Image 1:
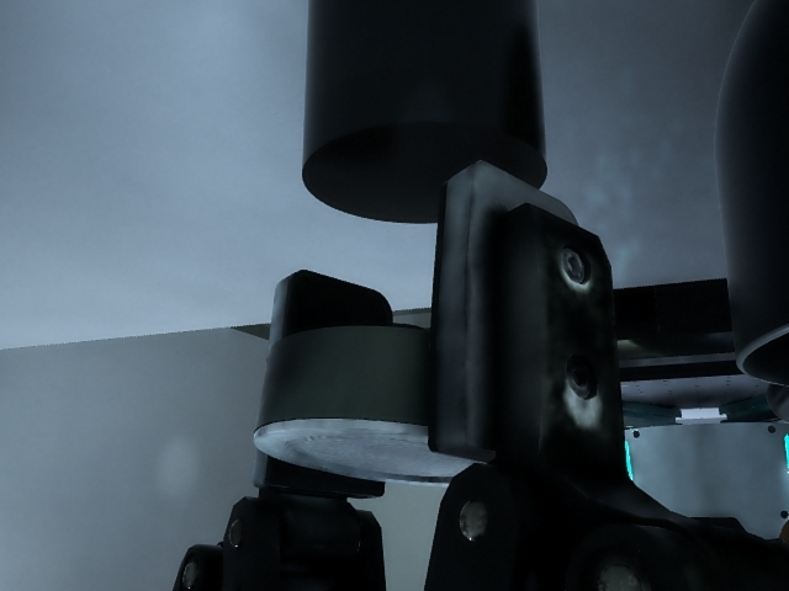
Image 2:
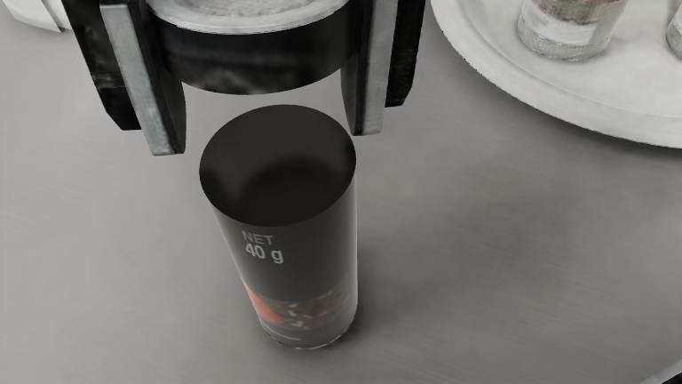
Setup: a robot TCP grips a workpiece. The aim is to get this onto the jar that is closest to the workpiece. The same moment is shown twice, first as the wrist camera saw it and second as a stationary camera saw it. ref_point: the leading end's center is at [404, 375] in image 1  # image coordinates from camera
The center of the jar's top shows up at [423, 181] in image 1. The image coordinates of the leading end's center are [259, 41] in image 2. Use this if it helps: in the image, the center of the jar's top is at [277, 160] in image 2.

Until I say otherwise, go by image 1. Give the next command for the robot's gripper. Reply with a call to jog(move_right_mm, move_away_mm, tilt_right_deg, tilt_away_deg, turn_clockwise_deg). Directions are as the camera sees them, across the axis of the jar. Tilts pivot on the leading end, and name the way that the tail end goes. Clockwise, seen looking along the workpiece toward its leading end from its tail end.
jog(3.3, 4.0, 6, 9, 0)
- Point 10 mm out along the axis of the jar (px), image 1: [424, 238]
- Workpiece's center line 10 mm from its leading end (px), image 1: [396, 442]
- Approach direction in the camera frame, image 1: [0.00, -0.97, 0.25]
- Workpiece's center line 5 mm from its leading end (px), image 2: [256, 18]
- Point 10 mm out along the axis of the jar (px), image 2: [272, 133]
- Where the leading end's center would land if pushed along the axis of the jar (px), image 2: [279, 144]
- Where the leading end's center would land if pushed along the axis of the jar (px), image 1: [403, 171]
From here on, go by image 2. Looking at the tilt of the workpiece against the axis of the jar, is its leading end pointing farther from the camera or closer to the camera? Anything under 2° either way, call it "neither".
Closer
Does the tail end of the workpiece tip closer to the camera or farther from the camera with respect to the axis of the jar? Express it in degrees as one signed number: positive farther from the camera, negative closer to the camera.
+10
